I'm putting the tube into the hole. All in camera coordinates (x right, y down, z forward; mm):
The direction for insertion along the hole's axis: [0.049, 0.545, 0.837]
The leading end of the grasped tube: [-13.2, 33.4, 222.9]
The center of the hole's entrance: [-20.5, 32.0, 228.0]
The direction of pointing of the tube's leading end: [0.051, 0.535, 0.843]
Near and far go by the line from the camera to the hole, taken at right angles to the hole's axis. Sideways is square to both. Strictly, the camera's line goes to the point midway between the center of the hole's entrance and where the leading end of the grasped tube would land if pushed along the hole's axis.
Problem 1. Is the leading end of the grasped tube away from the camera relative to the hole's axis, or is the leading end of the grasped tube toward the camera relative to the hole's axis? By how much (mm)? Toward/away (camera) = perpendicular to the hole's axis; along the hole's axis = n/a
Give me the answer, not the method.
toward, 6 mm

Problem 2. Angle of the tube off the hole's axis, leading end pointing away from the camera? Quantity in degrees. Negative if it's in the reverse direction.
1

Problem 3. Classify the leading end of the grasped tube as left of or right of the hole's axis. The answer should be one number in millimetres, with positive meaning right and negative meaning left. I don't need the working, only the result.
6
